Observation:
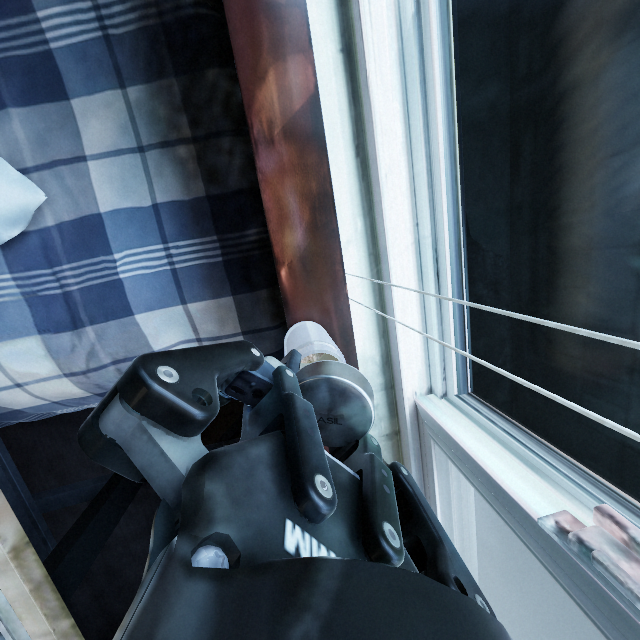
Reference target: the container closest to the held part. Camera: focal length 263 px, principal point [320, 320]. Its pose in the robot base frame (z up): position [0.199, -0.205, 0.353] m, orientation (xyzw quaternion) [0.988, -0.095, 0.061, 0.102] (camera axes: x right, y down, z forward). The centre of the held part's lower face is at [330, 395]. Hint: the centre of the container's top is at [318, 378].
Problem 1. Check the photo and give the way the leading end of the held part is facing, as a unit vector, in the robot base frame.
[0.31, 0.17, -0.93]
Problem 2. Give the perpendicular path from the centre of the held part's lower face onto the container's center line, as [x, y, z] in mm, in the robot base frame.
[-2.6, -3.6, 0.0]
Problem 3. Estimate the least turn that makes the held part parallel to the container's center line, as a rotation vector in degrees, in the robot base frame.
[-10, 18, 0]
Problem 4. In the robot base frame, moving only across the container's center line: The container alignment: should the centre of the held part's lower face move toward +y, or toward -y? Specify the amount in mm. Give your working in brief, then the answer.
Move to the right ≈ -3.1 mm, along [0.99, 0.14, 0.00]
Move further from the camera ≈ 3.2 mm, along [0.14, -0.99, 0.00]
y: -3.1 × 0.14 + 3.2 × -0.99 = -3.6 mm
Final answer: -y, 3.6 mm
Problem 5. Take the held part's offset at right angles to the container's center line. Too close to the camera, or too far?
Too close.
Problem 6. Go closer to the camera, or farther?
Farther.
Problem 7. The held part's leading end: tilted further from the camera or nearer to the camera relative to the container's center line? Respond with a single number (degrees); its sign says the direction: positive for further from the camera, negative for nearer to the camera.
-8
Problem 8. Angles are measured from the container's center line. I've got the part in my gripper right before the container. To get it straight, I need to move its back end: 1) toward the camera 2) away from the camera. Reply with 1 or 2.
1
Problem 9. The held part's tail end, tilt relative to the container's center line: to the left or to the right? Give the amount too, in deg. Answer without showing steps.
left, 19°
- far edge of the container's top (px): [328, 403]
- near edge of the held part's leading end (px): [316, 360]
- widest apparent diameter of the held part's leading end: 85 px
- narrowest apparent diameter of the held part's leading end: 67 px
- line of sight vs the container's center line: 25°
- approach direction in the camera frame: [-0.14, -0.19, 0.97]
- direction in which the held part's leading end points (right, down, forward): [0.14, -0.41, 0.90]
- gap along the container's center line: 31.9 mm
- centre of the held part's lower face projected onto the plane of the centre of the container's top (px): [321, 372]
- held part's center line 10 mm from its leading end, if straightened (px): [334, 405]
